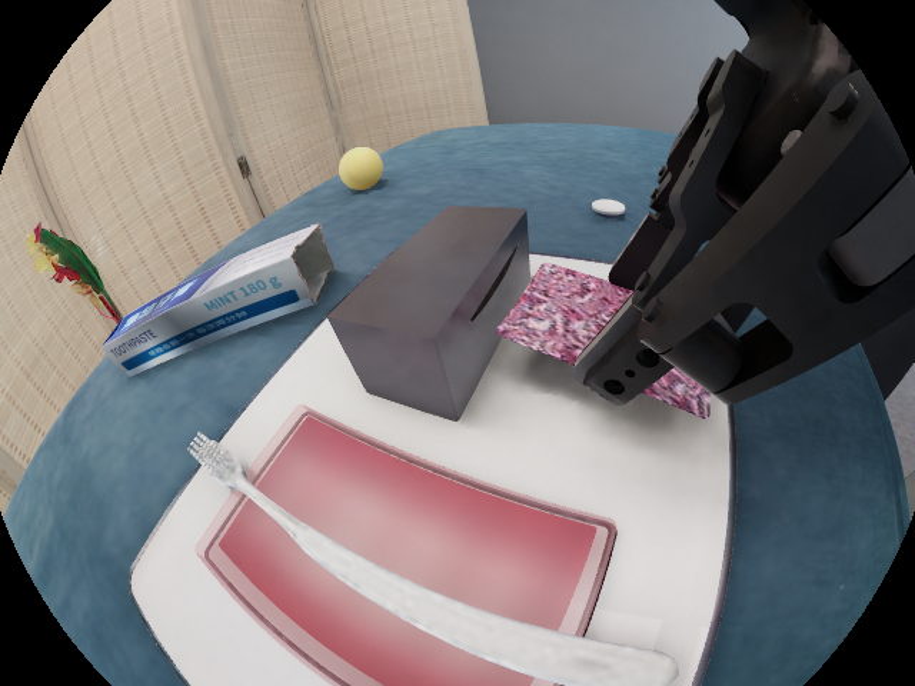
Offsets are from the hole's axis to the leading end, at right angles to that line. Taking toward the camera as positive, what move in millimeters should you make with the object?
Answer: 2.8 mm
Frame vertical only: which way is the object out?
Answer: Toward the bottom
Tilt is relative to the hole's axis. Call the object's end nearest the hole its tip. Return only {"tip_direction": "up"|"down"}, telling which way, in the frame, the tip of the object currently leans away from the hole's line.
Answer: {"tip_direction": "up"}
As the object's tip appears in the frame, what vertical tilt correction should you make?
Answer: Tip tilted down
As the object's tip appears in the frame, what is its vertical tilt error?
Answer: Tip tilted up
